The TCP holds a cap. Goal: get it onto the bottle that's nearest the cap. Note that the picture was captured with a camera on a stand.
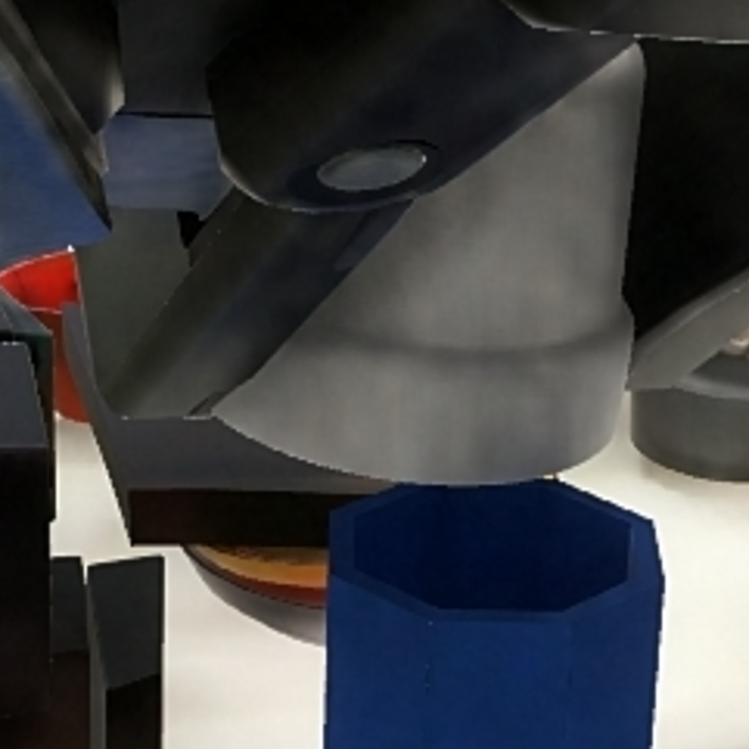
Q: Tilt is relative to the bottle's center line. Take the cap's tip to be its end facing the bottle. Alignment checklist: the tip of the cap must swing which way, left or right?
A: right

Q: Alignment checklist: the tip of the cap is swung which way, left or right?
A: left

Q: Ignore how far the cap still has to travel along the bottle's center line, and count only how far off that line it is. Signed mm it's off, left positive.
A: 6 mm

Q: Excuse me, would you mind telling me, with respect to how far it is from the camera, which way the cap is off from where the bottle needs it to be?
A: Too far from the camera
